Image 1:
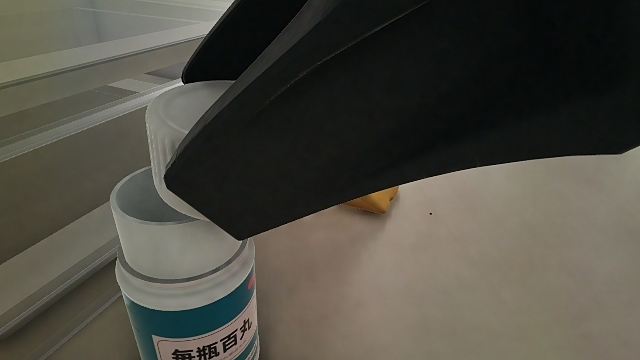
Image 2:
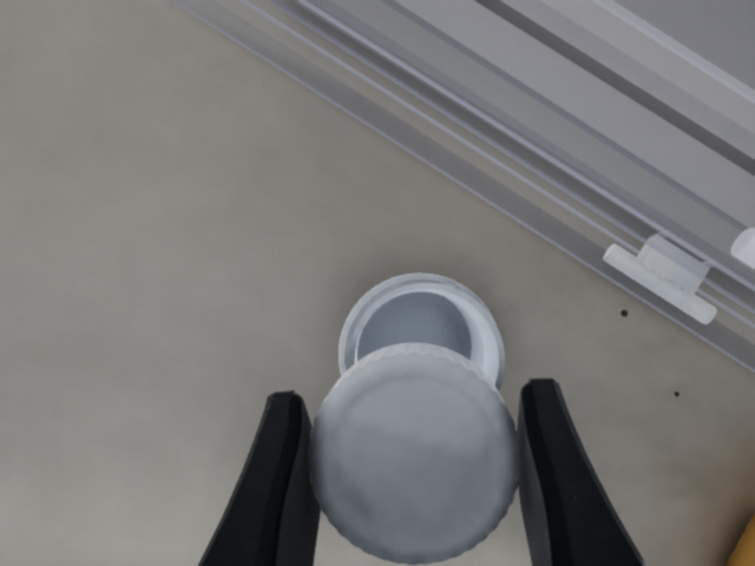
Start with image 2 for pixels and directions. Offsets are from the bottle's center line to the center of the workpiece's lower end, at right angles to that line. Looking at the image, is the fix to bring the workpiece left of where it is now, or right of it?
The fix is to bring it right.
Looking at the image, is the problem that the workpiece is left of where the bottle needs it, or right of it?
It's left of it.
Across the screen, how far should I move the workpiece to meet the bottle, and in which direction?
2.6 mm to the right
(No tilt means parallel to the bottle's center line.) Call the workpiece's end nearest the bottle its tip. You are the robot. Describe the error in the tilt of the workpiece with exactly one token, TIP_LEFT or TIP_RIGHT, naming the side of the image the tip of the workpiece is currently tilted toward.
TIP_RIGHT
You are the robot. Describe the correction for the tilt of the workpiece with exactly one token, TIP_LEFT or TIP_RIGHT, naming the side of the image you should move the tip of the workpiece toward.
TIP_LEFT
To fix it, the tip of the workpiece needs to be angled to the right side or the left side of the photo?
It needs to be angled to the left side.
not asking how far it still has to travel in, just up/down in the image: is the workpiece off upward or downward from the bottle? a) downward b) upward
a
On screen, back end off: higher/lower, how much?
Lower, 4°
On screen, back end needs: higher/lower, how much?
Higher, 4°
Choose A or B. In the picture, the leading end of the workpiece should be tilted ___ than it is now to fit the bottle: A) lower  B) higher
A
